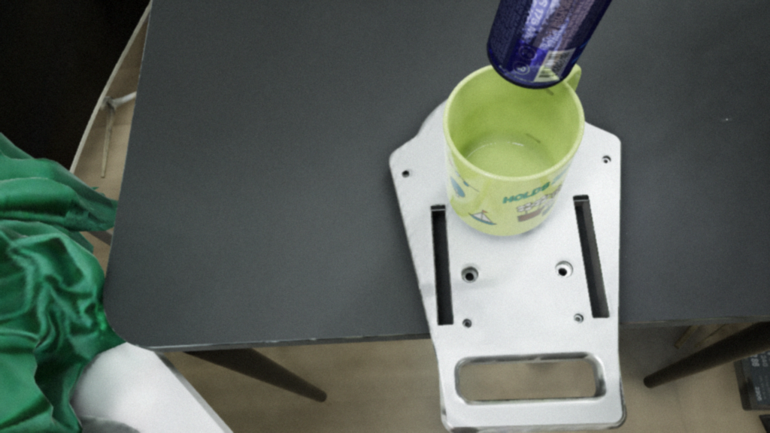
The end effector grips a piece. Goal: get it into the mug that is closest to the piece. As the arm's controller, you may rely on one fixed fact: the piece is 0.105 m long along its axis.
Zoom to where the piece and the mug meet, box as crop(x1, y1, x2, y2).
crop(340, 0, 620, 280)
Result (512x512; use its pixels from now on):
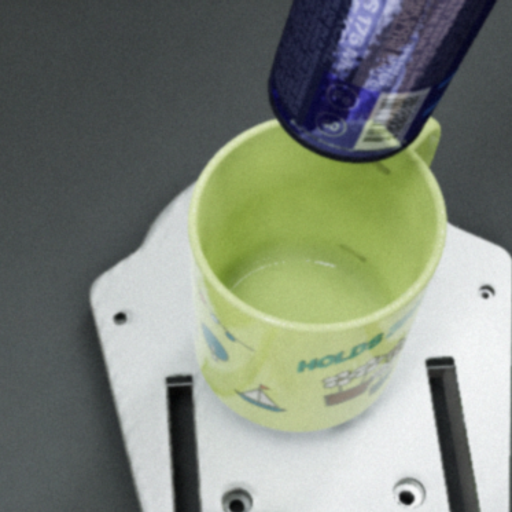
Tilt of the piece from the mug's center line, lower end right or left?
left
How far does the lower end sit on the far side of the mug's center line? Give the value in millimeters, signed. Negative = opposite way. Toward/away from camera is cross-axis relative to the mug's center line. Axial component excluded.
28.0
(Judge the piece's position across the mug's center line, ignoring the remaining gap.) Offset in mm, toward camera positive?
-28.0 mm
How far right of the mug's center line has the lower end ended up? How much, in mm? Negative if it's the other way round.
3.5
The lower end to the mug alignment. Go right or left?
left
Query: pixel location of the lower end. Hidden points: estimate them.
[347, 96]
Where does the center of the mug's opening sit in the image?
[315, 216]
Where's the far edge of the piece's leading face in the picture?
[357, 34]
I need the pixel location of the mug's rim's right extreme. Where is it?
[438, 232]
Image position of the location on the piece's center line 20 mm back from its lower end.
[366, 53]
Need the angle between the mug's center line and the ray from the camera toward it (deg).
33
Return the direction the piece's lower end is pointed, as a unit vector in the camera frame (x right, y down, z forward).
[-0.05, 0.38, 0.92]
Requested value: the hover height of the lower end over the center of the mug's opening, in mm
28.2
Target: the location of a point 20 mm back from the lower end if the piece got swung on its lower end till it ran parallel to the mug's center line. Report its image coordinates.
[354, 53]
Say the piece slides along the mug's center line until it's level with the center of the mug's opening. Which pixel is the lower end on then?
[337, 149]
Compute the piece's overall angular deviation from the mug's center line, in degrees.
10
